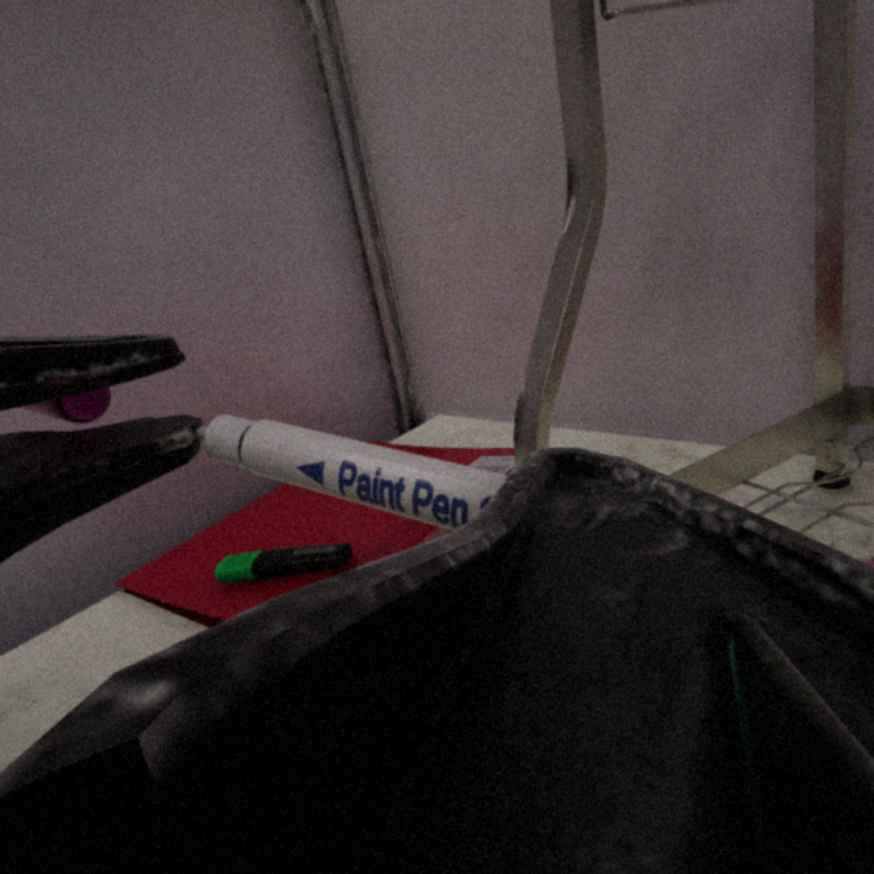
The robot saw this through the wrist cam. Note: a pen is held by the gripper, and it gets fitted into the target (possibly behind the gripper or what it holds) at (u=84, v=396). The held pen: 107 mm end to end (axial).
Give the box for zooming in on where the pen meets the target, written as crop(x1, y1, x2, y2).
crop(10, 190, 360, 540)
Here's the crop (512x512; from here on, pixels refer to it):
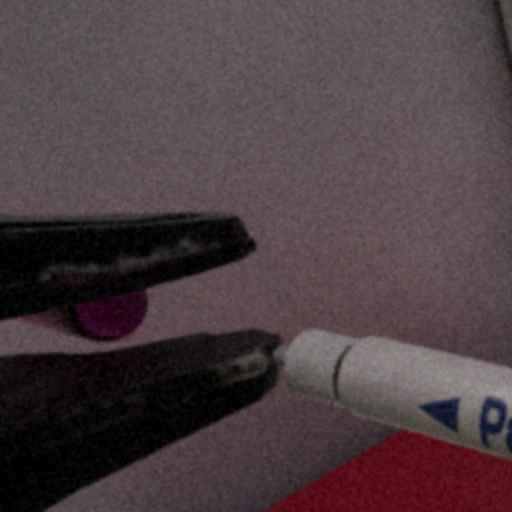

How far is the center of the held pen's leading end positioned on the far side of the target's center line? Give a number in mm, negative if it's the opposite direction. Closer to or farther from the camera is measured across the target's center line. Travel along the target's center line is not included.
+7.7

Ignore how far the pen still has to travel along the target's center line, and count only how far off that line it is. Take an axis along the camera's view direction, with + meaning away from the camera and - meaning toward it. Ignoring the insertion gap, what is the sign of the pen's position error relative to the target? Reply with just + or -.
+

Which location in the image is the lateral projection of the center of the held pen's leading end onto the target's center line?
[219, 324]

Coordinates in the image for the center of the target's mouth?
[109, 303]

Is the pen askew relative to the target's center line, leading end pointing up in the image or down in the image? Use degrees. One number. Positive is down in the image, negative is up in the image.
-2

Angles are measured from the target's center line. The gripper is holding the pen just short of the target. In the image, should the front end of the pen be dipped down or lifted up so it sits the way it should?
down

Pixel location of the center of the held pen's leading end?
[276, 353]

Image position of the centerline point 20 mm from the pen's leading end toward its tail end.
[404, 387]

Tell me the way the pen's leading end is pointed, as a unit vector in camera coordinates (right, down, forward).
[-0.88, -0.19, 0.44]

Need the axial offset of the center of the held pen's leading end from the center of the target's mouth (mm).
29.7

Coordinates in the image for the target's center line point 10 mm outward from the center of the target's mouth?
[142, 309]

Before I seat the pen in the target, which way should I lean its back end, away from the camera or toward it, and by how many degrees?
Toward the camera, by 13 degrees.

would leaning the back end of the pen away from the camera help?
no

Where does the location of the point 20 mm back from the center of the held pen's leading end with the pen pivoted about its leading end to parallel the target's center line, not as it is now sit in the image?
[376, 375]

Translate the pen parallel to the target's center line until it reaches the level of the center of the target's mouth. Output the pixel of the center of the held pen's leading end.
[162, 329]
